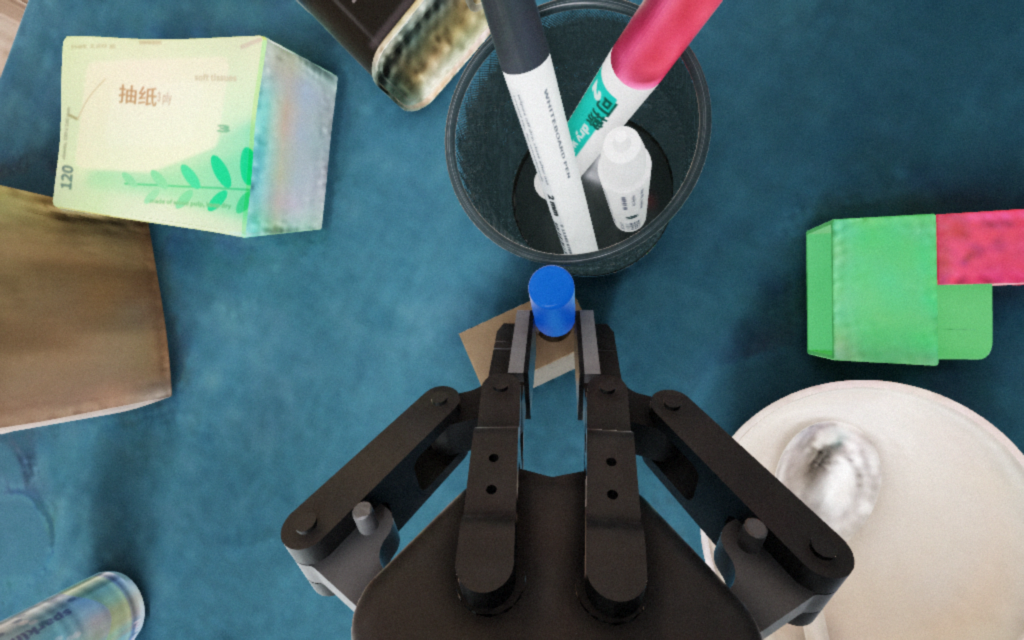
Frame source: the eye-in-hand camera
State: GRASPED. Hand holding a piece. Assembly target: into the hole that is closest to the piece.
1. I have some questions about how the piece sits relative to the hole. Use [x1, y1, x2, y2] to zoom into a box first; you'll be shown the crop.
[500, 230, 660, 390]
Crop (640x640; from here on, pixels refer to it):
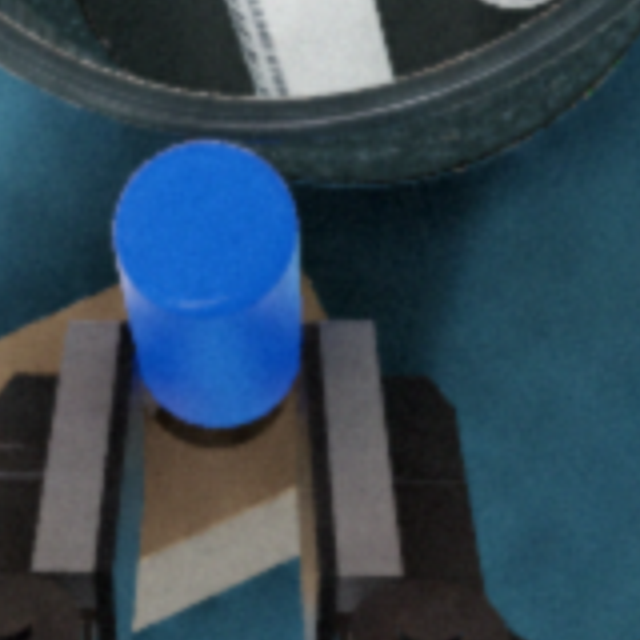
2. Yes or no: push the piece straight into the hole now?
No. Tilt the piece's back end 5 degrees away from the camera, pivoting on its leading end. Shift the piece 0.6 mm left and 5.5 mm away from the camera. Then guide it straight in.
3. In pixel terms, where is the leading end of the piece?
(218, 346)
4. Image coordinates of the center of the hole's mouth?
(215, 374)
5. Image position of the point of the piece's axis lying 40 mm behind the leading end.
(205, 231)
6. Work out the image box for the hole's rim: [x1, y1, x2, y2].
[139, 303, 291, 447]
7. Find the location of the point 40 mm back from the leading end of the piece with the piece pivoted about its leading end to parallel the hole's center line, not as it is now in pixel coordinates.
(208, 189)
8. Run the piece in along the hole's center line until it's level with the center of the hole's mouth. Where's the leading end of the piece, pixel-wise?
(224, 421)
